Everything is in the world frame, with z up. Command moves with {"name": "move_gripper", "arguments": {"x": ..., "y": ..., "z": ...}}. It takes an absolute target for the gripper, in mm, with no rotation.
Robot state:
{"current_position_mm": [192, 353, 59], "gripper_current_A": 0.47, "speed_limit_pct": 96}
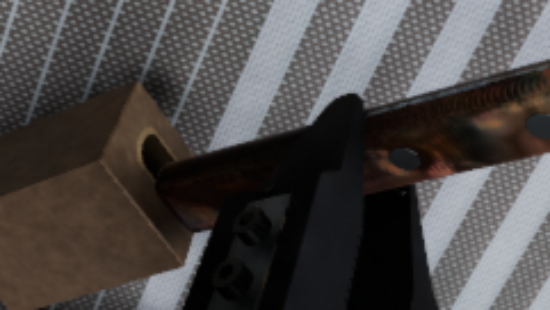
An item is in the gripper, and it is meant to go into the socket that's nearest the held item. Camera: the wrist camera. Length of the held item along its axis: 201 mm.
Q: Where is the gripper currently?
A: [192, 353, 59]
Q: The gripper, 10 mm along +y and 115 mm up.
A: {"name": "move_gripper", "arguments": {"x": 192, "y": 363, "z": 174}}
